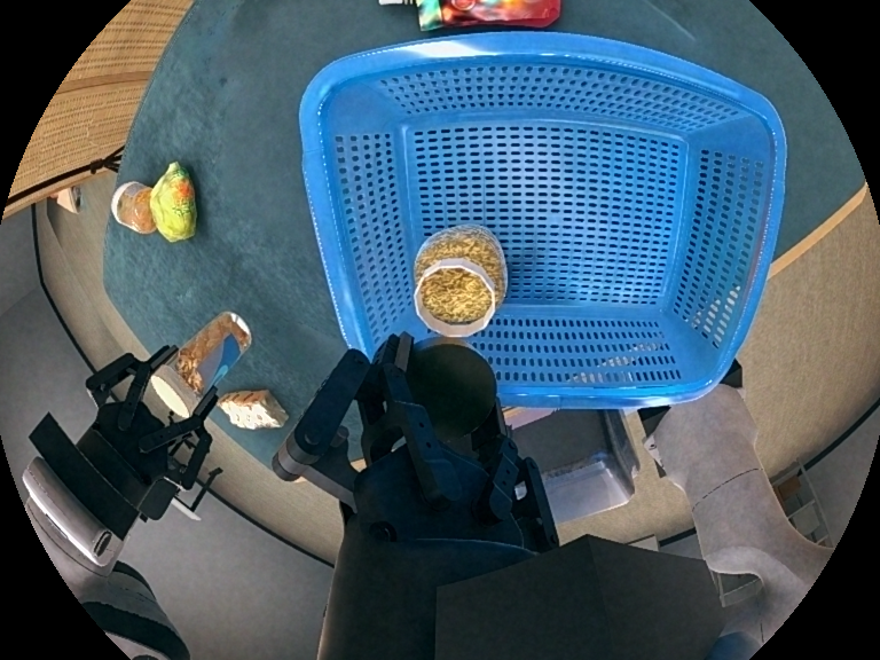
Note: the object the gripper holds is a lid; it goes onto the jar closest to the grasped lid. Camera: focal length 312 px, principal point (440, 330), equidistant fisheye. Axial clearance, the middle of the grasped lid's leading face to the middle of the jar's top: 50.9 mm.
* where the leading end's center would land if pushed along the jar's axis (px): (450, 339)
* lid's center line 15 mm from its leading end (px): (443, 396)
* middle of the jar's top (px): (454, 303)
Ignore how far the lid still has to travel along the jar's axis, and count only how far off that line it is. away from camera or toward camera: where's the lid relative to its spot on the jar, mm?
away from camera, 30 mm
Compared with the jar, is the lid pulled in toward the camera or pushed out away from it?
Pushed out
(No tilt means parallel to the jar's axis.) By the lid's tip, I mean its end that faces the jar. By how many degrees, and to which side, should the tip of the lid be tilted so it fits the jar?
15.8° to the right
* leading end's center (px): (439, 385)
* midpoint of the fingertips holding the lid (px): (444, 376)
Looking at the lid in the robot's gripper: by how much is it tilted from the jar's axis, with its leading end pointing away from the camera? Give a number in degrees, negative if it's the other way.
21.8
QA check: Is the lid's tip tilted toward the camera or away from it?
The tip is tilted 21.8° away from the camera.
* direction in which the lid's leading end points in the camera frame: [-0.18, -0.26, 0.95]
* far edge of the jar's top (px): (445, 336)
